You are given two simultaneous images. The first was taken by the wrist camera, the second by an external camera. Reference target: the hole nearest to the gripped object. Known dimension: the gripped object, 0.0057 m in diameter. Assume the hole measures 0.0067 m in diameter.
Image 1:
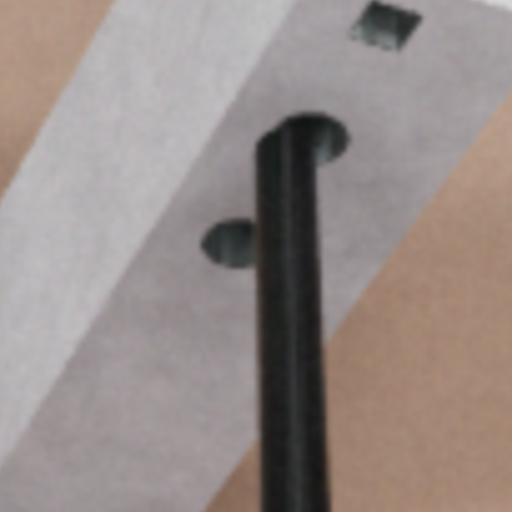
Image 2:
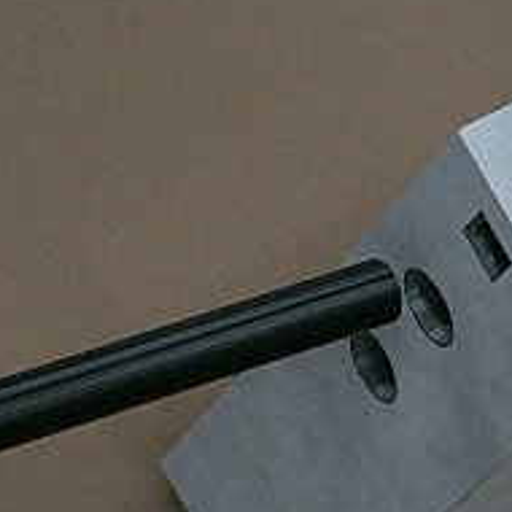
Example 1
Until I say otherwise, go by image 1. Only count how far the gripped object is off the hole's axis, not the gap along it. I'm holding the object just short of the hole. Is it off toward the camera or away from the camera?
It's off toward the camera.
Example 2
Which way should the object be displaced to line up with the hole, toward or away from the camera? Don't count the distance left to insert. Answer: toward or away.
away
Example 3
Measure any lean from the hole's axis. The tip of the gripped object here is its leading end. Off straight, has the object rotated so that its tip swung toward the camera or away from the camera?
Away from the camera
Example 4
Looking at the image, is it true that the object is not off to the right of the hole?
Yes
